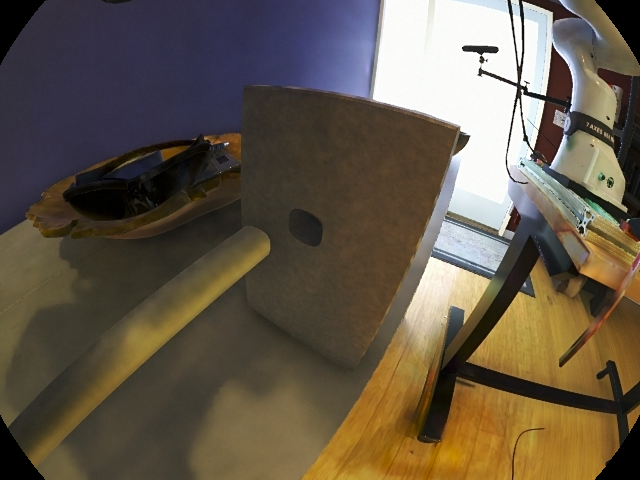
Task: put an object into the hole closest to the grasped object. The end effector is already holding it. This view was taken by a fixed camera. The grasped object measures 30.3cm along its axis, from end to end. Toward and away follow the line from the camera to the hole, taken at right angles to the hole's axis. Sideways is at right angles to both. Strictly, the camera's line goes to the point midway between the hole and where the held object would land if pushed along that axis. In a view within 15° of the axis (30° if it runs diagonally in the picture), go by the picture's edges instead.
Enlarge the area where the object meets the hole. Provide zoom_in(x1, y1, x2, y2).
zoom_in(180, 130, 380, 330)
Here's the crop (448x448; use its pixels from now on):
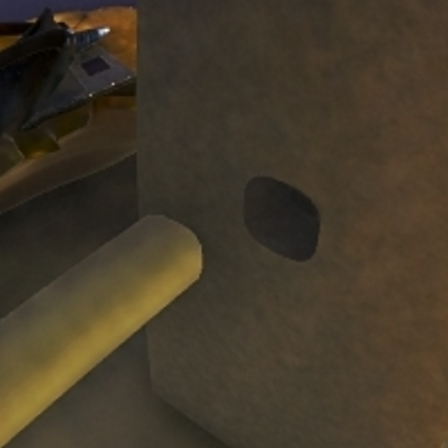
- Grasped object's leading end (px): (176, 243)
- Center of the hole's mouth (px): (279, 219)
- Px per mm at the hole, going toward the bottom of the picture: 6.8
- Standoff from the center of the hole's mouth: 13 mm
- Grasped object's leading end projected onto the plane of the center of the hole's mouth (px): (234, 208)
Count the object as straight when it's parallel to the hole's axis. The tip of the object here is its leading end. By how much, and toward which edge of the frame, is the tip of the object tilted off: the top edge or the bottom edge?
5° toward the top edge
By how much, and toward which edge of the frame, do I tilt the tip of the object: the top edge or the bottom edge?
5° toward the bottom edge
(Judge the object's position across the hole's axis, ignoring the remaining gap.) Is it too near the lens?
No
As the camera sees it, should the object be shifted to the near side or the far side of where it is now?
the near side
